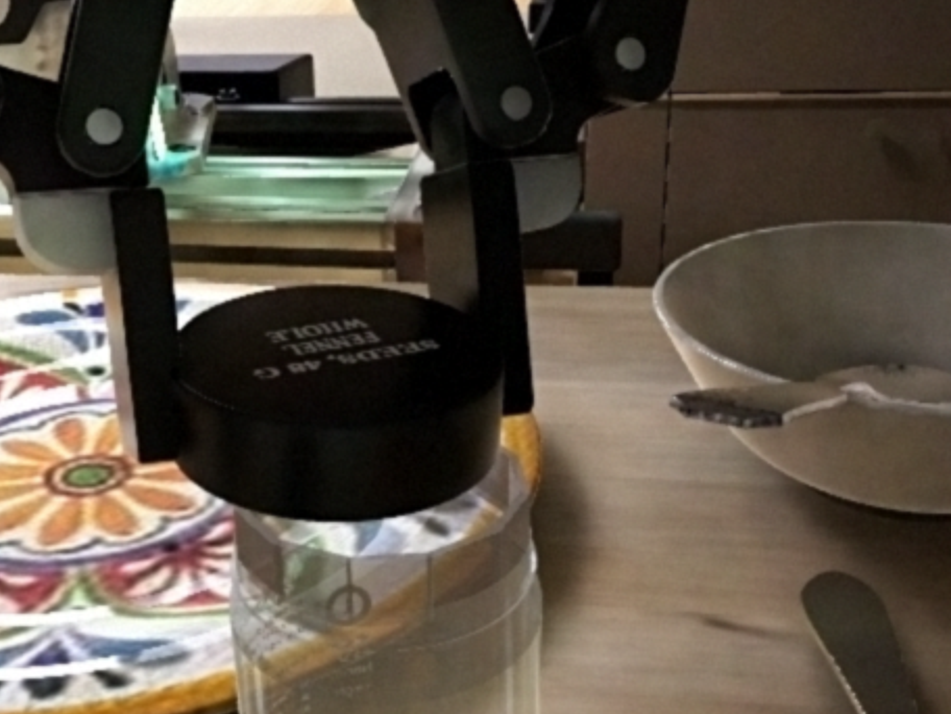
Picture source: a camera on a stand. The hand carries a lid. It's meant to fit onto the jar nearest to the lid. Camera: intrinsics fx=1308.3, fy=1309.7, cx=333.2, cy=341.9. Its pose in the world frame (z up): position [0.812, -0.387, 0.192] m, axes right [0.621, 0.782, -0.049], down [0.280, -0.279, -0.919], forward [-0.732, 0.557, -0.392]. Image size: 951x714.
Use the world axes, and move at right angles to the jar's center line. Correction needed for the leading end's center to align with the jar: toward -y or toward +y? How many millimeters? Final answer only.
+y, 0.8 mm
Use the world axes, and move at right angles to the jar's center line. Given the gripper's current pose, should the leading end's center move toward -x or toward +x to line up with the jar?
+x
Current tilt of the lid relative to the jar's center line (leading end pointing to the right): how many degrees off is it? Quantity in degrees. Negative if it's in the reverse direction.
-3.5
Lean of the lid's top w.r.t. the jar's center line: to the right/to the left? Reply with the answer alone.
Right
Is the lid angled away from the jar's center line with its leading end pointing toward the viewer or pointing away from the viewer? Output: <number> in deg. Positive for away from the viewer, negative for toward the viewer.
1.7
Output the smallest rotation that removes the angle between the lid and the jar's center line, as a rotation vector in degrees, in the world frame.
[2, -4, 0]
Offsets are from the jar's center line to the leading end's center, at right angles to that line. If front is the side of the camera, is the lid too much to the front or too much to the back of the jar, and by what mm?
Too much to the back, 6.4 mm.
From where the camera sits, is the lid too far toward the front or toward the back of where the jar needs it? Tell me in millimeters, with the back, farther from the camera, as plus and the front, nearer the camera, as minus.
+6.4 mm
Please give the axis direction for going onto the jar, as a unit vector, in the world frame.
[0.00, 0.00, -1.00]
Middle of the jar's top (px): x=379, y=481
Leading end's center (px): x=334, y=432
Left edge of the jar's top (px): x=232, y=488
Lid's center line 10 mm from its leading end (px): x=335, y=369
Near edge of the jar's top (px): x=386, y=562
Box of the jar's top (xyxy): [233, 416, 528, 562]
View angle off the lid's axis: 61.2°
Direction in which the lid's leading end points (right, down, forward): [-0.01, 0.91, 0.42]
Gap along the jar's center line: 4.6 mm
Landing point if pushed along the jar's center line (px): x=335, y=461
